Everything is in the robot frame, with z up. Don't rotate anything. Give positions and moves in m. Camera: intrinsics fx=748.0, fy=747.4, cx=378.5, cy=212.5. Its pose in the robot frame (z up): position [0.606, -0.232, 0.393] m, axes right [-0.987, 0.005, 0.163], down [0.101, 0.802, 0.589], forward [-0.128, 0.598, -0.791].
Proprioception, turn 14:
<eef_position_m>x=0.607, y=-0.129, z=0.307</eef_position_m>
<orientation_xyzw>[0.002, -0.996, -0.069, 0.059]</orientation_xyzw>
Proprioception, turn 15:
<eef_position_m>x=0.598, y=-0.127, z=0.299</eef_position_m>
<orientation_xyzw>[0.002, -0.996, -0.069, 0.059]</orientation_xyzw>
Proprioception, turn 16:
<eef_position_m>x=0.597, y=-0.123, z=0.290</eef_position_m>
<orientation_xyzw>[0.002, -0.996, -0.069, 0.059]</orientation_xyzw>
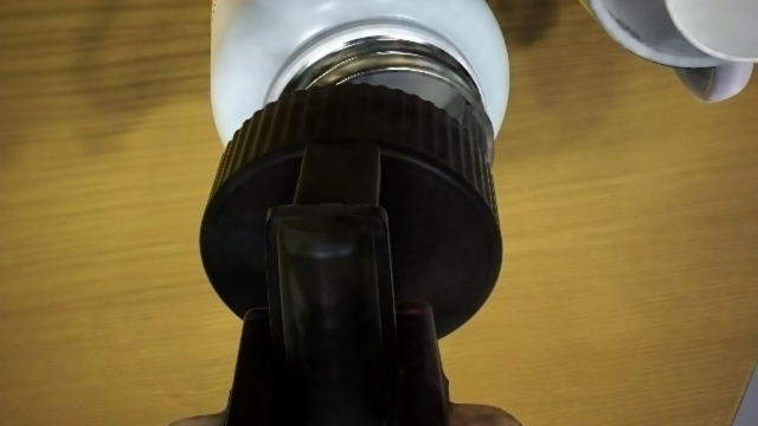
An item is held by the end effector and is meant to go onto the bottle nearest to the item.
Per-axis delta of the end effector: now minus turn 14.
x=-0.010, y=0.006, z=-0.017

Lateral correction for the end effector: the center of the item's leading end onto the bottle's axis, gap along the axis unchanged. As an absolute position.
x=0.586, y=-0.122, z=0.290
